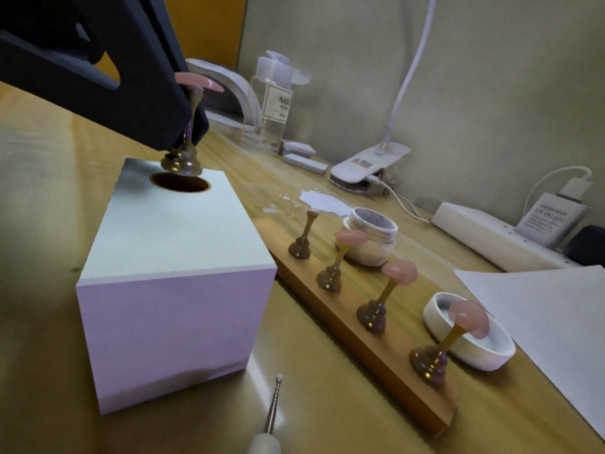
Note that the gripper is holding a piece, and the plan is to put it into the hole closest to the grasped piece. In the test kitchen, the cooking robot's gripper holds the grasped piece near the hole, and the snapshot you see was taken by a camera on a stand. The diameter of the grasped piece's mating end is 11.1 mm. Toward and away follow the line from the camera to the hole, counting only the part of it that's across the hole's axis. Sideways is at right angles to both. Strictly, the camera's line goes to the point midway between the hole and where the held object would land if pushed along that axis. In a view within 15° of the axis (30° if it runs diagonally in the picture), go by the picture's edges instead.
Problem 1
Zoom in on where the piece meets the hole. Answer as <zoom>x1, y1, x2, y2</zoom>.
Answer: <zoom>90, 0, 310, 220</zoom>
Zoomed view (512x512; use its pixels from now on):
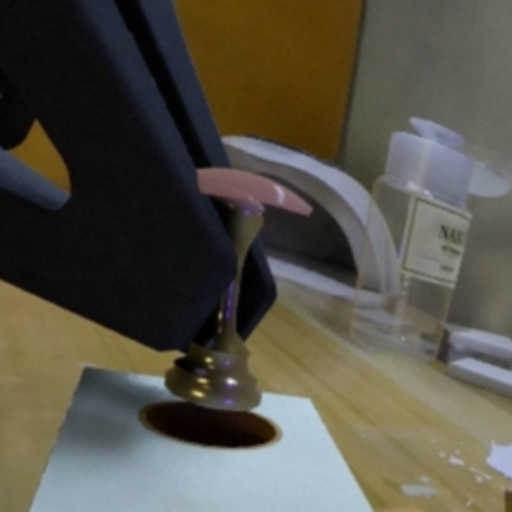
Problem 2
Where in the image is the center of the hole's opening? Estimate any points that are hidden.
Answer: (214, 423)
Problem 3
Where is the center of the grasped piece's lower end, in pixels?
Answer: (213, 396)
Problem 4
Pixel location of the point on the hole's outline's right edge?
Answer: (276, 431)
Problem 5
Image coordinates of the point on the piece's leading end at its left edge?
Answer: (163, 385)
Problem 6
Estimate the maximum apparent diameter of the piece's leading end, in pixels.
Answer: 98
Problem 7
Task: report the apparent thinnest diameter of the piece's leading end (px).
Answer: 25
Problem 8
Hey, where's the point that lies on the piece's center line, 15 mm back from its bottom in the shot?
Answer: (229, 276)
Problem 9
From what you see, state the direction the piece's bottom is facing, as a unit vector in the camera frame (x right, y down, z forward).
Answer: [-0.33, 0.87, 0.38]
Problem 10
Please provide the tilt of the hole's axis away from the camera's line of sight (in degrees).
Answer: 69
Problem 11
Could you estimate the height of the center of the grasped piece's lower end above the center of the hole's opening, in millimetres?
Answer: 3.9
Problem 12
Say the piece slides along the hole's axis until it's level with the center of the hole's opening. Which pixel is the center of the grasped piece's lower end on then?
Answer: (212, 423)
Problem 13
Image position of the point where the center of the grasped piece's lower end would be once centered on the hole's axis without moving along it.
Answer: (216, 395)
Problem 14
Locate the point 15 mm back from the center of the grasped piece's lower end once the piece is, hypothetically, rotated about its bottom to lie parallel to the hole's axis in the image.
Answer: (221, 274)
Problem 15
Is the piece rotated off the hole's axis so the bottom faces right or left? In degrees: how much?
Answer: 3° left
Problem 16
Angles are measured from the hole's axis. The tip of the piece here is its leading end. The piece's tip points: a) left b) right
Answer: a
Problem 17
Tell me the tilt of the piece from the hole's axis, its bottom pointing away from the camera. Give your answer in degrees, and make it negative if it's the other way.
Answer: -2
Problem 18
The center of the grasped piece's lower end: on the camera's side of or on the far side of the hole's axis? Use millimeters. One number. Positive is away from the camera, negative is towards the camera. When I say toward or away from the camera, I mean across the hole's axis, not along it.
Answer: -0.2
